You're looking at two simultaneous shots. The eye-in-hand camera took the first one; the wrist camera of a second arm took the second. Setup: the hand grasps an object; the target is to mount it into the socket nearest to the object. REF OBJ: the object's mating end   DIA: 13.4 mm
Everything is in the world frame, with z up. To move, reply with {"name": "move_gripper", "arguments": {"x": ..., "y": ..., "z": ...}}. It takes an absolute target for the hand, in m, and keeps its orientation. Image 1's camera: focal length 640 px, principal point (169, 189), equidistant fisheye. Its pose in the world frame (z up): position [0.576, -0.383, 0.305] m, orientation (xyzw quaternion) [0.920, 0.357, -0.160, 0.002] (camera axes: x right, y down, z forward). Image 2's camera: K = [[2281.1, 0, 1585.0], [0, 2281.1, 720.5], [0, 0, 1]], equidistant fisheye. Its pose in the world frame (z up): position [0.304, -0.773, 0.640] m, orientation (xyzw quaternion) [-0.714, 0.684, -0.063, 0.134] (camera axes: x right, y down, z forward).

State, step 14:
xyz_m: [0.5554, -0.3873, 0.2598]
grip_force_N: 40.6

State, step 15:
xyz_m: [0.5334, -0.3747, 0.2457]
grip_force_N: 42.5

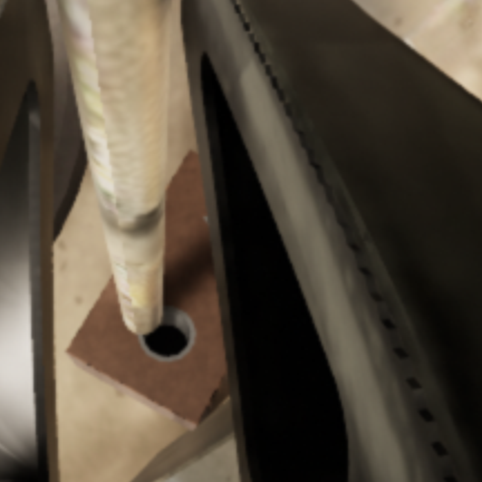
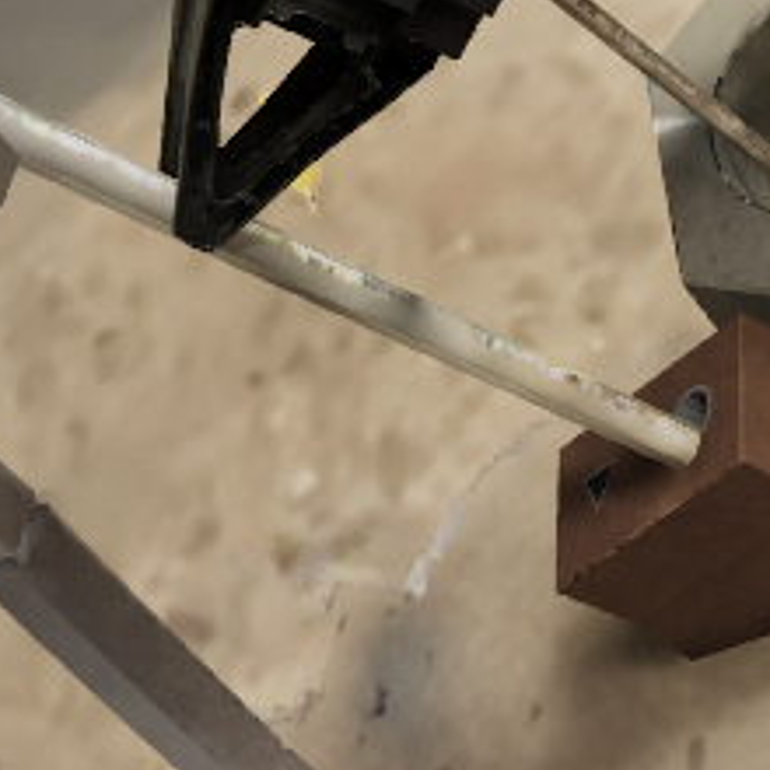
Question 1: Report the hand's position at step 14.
[0.5554, -0.3873, 0.2598]

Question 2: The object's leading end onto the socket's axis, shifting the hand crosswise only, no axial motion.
{"name": "move_gripper", "arguments": {"x": 0.5437, "y": -0.3731, "z": 0.2449}}

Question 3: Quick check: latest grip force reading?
42.5 N
